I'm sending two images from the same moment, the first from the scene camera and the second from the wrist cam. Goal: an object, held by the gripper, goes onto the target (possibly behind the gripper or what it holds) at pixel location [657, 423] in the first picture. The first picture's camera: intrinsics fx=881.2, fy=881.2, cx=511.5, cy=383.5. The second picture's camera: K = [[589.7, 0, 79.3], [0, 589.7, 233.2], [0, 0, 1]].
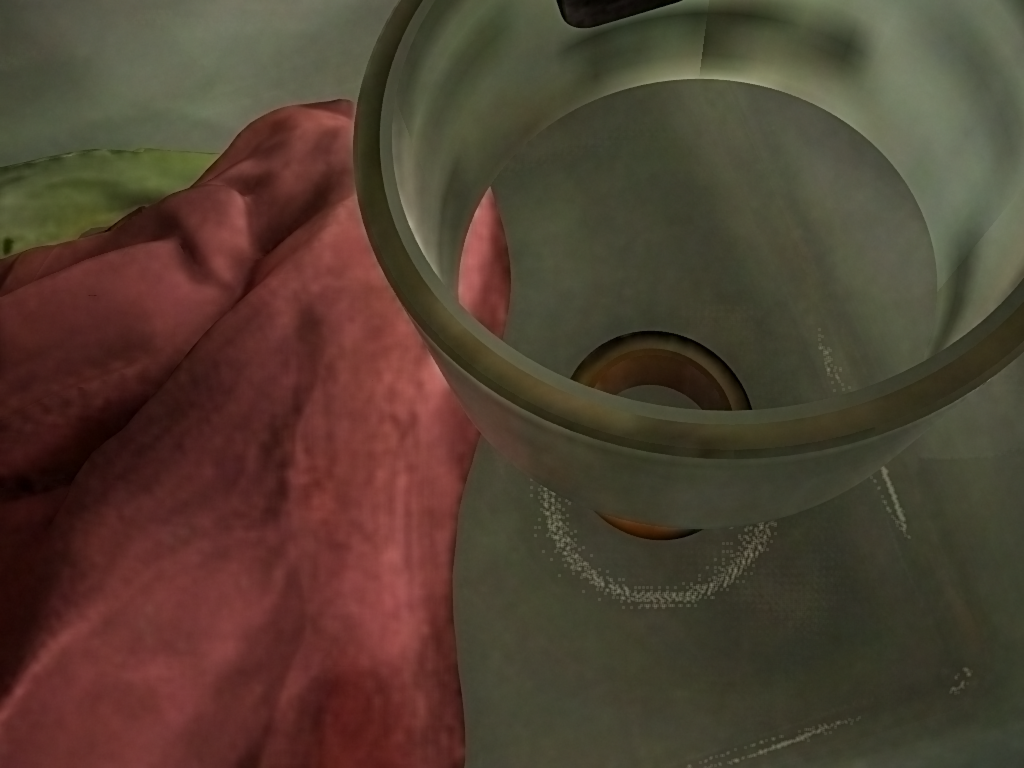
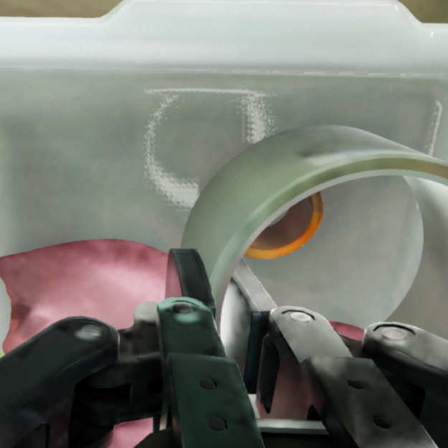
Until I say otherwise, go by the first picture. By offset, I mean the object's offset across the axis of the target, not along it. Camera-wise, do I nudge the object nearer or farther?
nearer
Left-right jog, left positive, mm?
2.3 mm
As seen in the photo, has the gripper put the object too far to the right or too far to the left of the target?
It has put it too far to the right.
